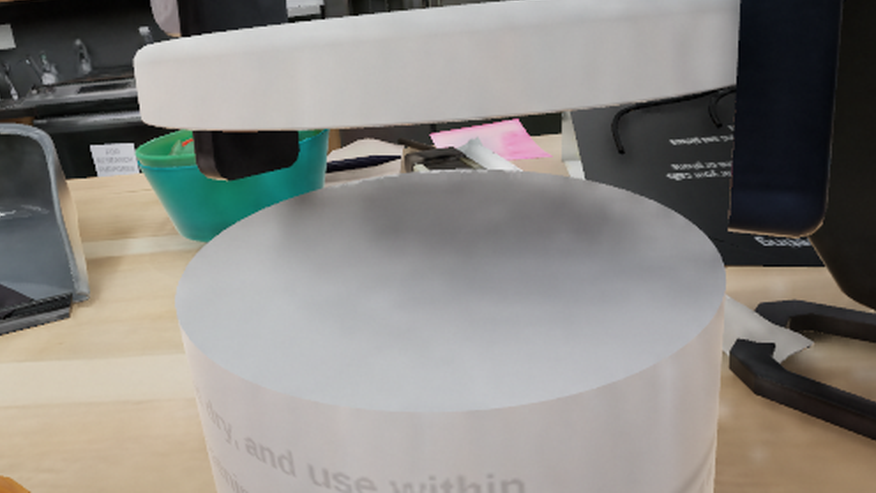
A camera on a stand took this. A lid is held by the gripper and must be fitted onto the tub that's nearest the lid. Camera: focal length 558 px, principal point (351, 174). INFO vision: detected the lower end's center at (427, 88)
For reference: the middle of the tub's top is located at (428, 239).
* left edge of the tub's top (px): (192, 255)
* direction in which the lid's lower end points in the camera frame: [0.09, 0.97, 0.22]
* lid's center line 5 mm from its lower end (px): (425, 53)
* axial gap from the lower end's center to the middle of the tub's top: 0.022 m
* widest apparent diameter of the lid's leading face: 623 px
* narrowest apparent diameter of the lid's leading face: 54 px
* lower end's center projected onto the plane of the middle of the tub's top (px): (438, 226)
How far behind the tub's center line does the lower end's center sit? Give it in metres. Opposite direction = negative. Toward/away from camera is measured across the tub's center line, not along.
0.005
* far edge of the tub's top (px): (424, 170)
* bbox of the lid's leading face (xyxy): [143, 62, 764, 134]
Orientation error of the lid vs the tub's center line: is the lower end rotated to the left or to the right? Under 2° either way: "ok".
ok
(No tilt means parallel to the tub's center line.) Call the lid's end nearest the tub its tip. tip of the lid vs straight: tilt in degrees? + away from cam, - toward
-4°
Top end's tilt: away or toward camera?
away
